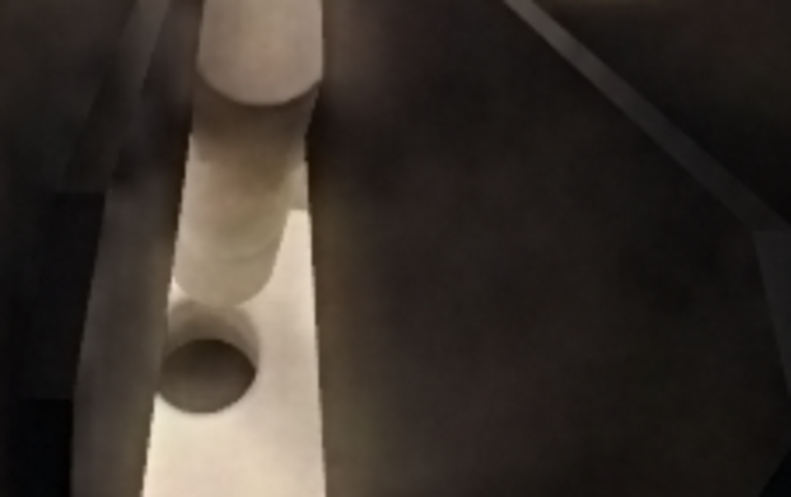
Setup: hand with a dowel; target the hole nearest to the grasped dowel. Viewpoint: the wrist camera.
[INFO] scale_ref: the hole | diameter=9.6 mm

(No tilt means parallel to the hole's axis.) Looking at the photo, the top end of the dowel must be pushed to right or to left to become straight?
left

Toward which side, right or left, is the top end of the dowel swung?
right

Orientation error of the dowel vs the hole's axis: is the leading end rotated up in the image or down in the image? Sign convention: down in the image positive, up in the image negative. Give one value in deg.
-1

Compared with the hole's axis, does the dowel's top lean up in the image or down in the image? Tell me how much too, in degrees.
down, 1 deg

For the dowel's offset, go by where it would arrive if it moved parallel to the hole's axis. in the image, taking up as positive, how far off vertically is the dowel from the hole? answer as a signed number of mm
+5.4 mm

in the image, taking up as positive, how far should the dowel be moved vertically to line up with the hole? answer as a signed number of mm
-5.4 mm

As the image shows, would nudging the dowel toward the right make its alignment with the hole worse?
Yes

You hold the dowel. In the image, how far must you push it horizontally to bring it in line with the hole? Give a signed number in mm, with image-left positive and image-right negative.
+1.8 mm
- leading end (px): [221, 254]
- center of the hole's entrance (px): [202, 353]
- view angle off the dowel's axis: 16 deg
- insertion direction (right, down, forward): [-0.02, 0.47, 0.88]
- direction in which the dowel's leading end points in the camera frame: [-0.09, 0.45, 0.89]
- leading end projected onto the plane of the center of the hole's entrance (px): [224, 291]
